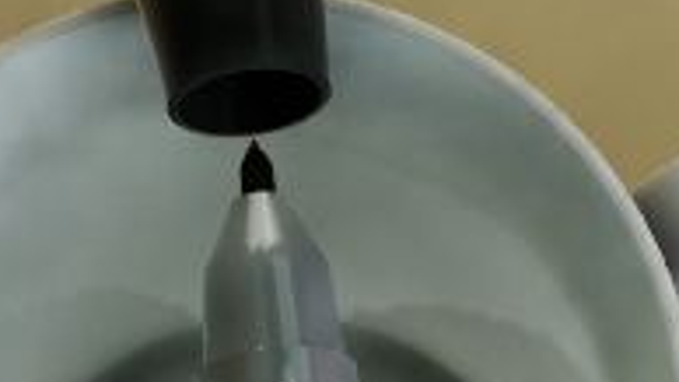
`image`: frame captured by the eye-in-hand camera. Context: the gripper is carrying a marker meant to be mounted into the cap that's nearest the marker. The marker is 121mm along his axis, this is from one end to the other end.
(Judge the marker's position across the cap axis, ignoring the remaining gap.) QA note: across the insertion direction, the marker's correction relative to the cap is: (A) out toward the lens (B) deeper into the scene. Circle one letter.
B
